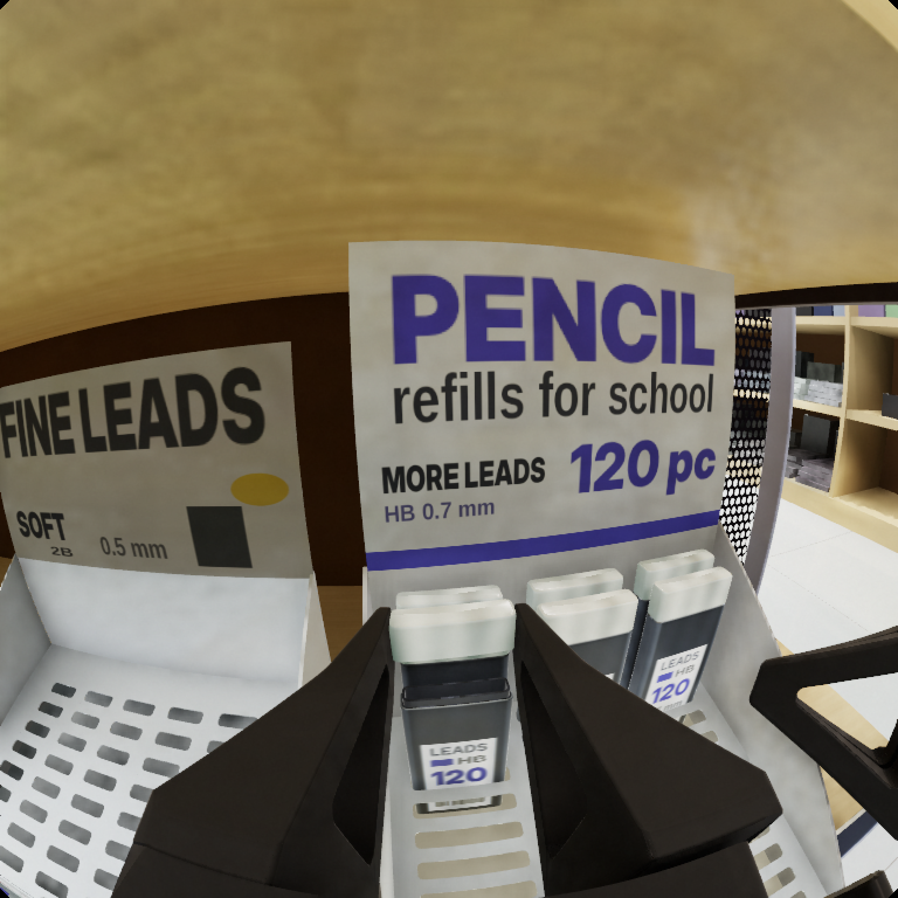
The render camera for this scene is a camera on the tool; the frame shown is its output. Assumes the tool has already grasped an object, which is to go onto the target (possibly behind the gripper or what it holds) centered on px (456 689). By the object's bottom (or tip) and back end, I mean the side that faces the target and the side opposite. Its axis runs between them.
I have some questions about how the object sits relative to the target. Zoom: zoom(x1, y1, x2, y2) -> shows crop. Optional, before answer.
zoom(350, 550, 550, 750)
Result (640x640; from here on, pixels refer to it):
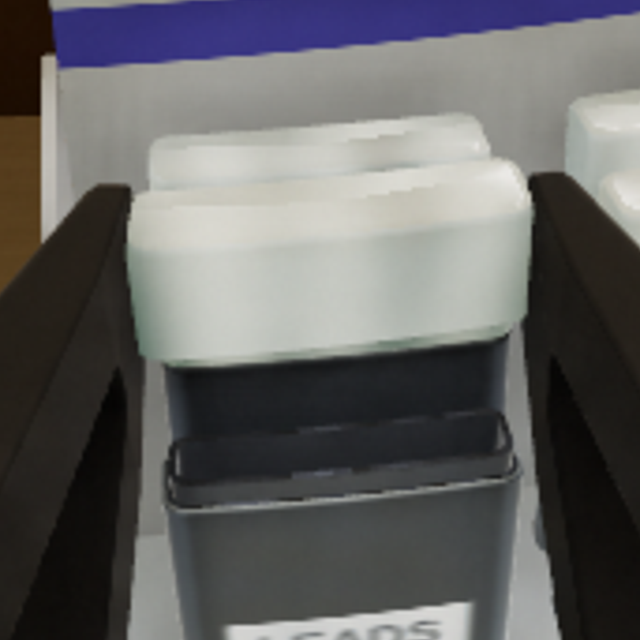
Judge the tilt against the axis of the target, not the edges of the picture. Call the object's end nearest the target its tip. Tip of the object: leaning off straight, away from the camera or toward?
Away
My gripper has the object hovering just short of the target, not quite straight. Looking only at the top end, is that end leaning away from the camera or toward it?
Toward the camera.
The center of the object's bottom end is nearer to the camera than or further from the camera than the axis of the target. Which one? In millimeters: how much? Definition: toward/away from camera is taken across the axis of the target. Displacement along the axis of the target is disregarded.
0 mm
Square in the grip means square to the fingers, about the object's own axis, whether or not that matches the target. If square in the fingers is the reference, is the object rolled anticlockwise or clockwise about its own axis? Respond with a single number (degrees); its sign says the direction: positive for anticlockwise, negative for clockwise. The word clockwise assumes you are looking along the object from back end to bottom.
6
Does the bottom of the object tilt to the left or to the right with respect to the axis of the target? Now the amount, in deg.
Right, 1 deg
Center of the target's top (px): [341, 449]
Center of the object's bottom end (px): [332, 316]
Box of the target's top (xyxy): [168, 407, 510, 486]
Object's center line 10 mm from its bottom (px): [329, 222]
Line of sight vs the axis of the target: 45 deg
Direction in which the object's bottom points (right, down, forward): [0.03, 0.97, 0.25]
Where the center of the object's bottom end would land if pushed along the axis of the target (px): [335, 449]
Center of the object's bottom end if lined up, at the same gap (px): [339, 315]
